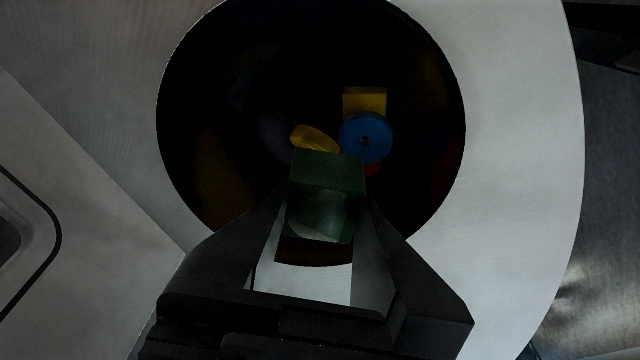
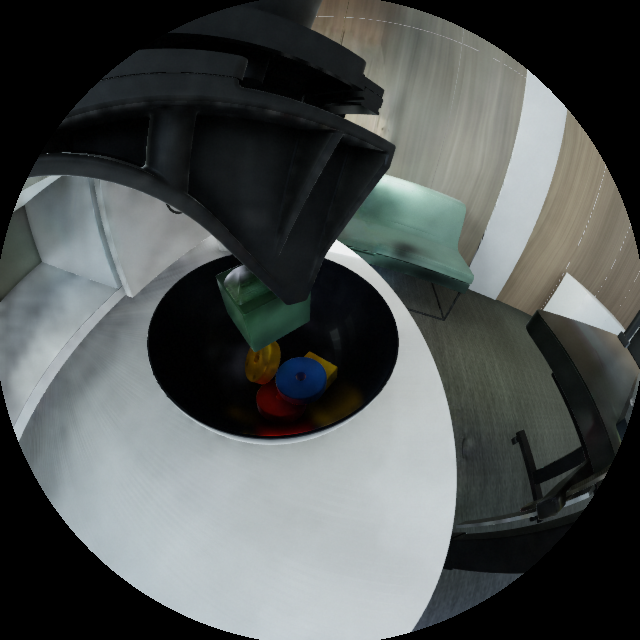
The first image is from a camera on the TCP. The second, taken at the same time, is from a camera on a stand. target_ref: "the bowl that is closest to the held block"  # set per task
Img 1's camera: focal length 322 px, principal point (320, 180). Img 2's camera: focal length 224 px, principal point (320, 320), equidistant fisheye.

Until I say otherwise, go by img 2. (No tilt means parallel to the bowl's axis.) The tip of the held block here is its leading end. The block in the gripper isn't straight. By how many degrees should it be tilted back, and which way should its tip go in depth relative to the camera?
5°, tip toward the camera
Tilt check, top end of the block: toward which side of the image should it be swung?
Right
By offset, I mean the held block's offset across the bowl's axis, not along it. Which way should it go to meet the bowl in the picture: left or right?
Right
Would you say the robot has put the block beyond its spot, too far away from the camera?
No
